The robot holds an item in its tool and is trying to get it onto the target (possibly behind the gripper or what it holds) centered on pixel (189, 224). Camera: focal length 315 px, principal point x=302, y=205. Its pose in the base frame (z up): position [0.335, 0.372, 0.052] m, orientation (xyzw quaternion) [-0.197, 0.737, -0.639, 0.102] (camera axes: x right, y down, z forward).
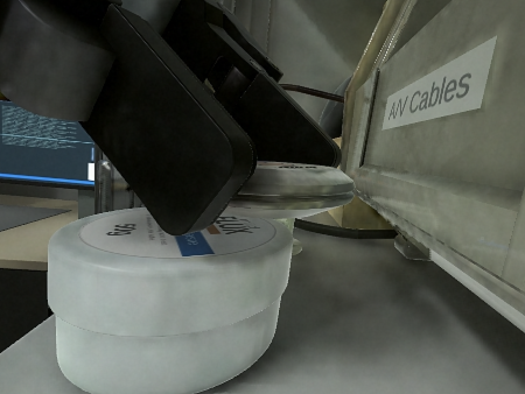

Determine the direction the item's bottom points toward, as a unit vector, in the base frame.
[-0.03, -0.02, -1.00]

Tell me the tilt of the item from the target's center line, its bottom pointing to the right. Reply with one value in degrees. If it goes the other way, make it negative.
2

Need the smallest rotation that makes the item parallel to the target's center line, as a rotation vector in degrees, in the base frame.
[1, -2, 0]

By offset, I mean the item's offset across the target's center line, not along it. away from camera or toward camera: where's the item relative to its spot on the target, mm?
toward camera, 9.2 mm

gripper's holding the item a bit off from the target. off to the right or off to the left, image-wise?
to the right

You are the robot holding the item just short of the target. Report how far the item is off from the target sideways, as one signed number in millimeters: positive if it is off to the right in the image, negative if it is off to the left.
+18.5 mm

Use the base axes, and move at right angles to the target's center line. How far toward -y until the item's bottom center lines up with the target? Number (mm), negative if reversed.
-4.0

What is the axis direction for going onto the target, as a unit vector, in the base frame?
[0.00, 0.00, -1.00]
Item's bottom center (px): x=265, y=207
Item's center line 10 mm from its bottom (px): x=266, y=166
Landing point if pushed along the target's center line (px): x=262, y=237
